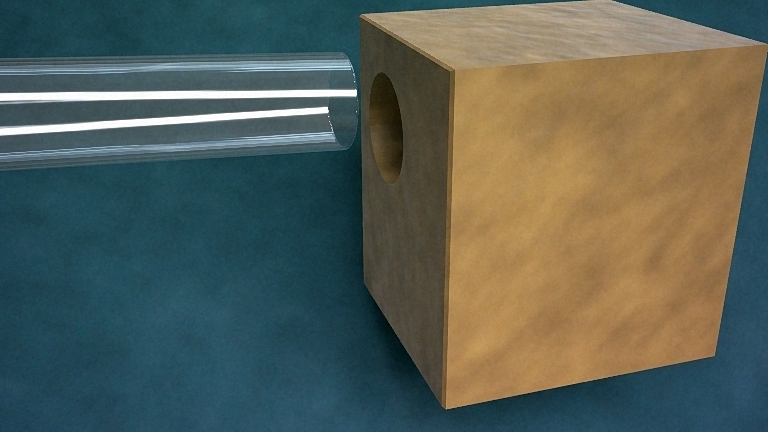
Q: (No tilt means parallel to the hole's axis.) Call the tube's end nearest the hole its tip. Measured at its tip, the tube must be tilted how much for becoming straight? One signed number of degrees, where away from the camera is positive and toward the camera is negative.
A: -4°

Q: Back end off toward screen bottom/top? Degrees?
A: Toward screen top, 3°

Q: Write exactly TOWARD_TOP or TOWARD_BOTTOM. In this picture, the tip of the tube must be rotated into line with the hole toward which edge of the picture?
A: TOWARD_TOP

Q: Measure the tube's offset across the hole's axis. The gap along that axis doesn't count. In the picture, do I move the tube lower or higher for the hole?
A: Move it lower in the picture.

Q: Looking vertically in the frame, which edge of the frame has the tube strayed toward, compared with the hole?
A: The top edge
